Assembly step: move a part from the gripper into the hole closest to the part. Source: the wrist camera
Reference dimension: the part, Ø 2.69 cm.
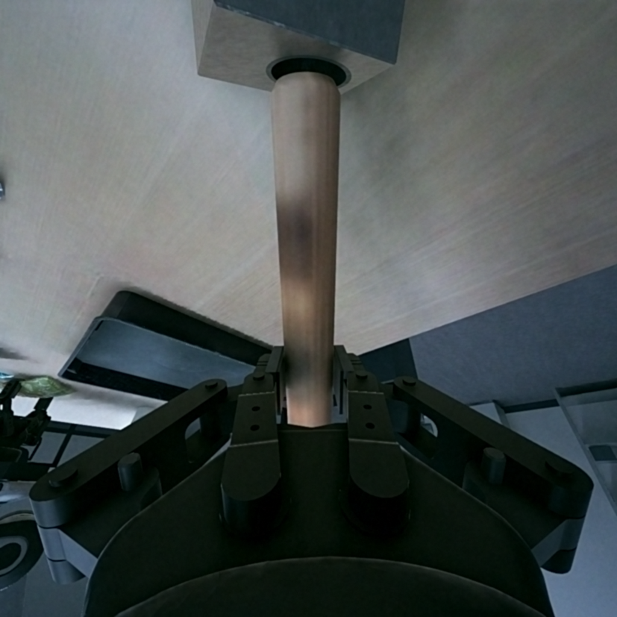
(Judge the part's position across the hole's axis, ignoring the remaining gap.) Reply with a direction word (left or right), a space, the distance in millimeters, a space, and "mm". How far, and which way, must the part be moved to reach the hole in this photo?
right 1.2 mm

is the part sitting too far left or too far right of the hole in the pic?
too far left

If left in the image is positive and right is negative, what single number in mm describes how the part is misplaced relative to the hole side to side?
+1.2 mm

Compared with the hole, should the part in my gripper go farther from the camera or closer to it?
It should go farther from the camera.

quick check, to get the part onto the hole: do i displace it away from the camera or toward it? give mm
away from the camera, 2.8 mm

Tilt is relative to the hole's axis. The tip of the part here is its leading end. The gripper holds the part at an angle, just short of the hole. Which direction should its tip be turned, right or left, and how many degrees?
Right, 3.7 degrees
